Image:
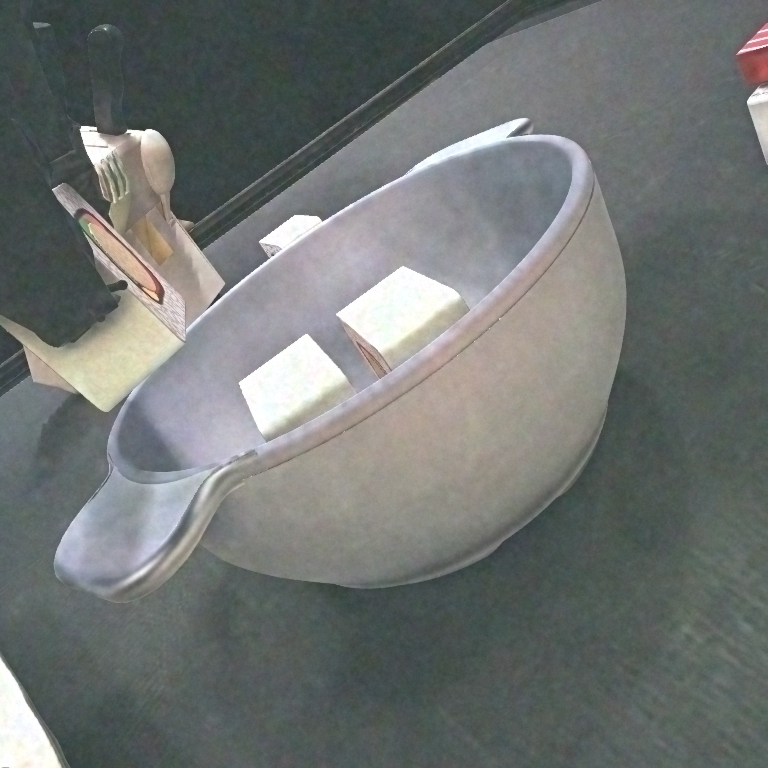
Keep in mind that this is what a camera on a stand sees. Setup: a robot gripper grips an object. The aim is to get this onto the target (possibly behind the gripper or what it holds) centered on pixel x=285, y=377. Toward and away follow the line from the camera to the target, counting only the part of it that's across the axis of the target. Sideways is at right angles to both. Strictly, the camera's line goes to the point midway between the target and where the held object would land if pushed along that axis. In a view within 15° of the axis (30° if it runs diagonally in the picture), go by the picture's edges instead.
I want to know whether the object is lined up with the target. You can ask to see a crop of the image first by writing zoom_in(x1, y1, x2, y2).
zoom_in(0, 30, 440, 470)
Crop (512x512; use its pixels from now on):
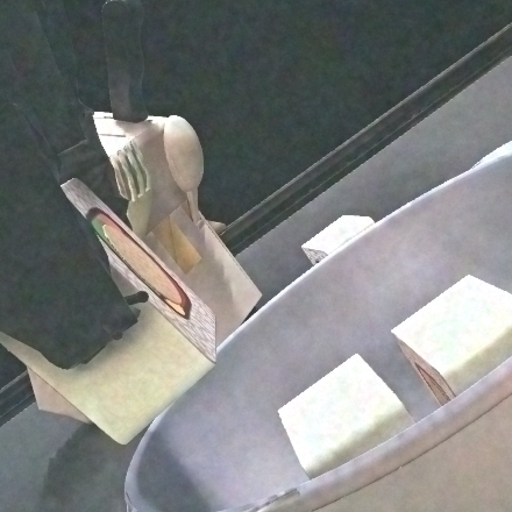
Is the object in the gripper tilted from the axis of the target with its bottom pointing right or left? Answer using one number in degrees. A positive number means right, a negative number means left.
7
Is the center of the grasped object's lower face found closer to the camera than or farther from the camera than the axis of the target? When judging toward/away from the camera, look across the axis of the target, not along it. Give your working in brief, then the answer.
Bottom at (274, 399), target at (332, 404)
Gap along the axis ≈ 6.4 mm
Pushed straight on, it lands at (293, 423)
Its miss has a component of 8.0 px farther from the camera
Scale that way ≈ 1.73 px/mm
Offset = 8.0 / 1.73 = 4.6 mm
So: Farther
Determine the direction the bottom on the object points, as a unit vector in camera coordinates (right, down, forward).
[0.61, 0.67, 0.42]
